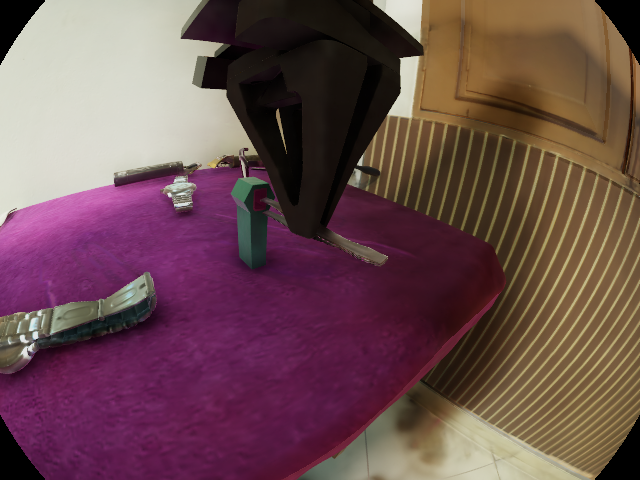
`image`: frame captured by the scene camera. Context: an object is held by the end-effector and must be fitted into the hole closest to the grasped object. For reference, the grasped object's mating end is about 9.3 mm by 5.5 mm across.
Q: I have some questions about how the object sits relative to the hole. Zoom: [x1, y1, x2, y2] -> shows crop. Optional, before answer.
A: [210, 150, 310, 250]
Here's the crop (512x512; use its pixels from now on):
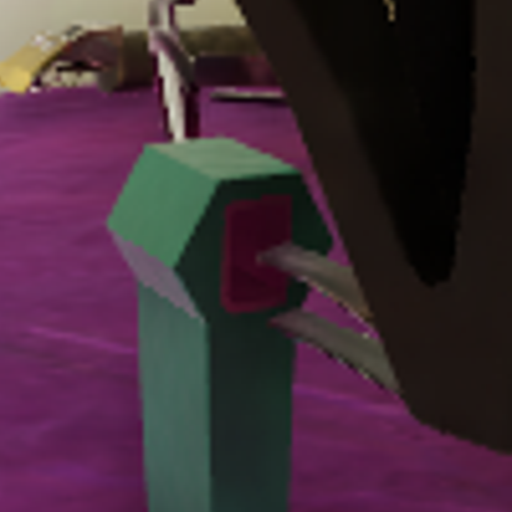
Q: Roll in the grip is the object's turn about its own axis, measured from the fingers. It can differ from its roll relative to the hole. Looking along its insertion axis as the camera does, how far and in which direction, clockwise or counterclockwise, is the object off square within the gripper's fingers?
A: It's 11.0° counterclockwise off square in the fingers.
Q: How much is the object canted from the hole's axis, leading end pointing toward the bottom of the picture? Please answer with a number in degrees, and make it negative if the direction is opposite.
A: 2.6
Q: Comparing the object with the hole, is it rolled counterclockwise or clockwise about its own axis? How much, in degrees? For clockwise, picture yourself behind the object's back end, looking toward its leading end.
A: 10.7 deg counterclockwise
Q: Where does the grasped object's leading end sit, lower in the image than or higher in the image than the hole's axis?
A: lower
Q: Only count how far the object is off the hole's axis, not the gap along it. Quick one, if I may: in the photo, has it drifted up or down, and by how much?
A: Down, 1.8 mm
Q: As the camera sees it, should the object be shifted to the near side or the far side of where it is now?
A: the near side
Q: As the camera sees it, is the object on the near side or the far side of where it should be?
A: the far side
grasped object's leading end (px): (276, 283)
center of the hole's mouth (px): (257, 254)
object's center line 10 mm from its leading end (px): (326, 307)
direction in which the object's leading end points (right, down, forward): [-0.70, -0.36, 0.61]
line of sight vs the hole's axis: 35.0 deg
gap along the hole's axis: 0.19 cm
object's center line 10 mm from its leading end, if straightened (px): (323, 310)
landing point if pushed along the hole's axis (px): (268, 278)
